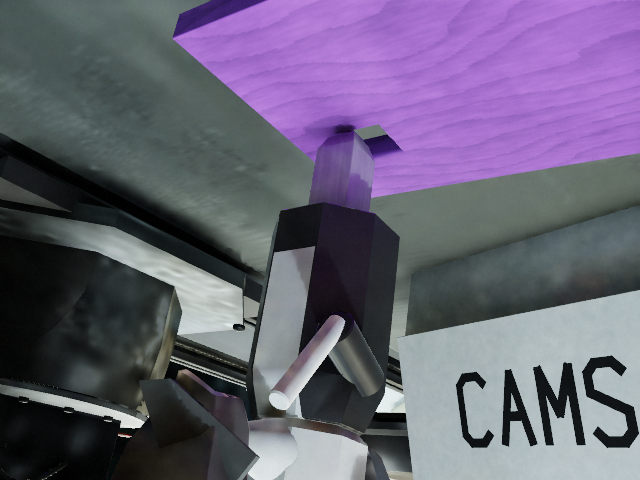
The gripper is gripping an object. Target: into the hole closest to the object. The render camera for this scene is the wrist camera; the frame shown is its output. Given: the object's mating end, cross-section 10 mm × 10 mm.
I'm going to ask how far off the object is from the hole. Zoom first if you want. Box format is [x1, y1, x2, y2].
[230, 80, 470, 320]
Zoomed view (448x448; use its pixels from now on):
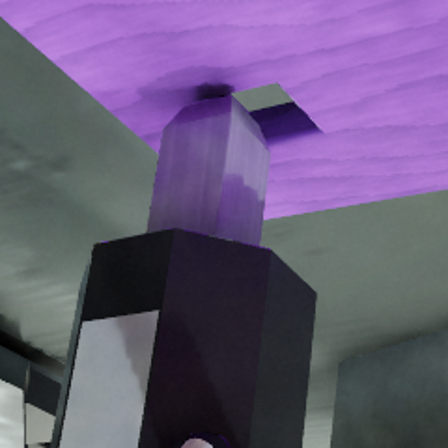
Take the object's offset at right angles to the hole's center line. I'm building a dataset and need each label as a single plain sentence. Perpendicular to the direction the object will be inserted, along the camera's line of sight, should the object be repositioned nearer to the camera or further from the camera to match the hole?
It should be repositioned further from the camera.
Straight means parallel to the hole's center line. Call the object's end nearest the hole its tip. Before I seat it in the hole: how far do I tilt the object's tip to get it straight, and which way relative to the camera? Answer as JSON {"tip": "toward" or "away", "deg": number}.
{"tip": "toward", "deg": 2}
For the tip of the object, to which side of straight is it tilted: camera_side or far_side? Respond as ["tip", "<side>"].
["tip", "far_side"]
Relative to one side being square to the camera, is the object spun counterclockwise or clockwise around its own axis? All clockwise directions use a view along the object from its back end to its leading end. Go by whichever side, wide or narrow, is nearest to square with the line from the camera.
Counterclockwise
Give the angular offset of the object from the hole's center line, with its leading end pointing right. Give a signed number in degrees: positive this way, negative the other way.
-1
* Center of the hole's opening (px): (259, 119)
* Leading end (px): (220, 115)
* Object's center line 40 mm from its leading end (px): (178, 414)
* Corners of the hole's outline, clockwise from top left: (196, 104), (276, 85), (320, 133), (243, 149)
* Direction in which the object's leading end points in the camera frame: [0.14, -0.89, 0.43]
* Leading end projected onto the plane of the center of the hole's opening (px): (223, 97)
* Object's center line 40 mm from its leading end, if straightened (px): (172, 418)
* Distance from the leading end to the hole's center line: 6.1 mm
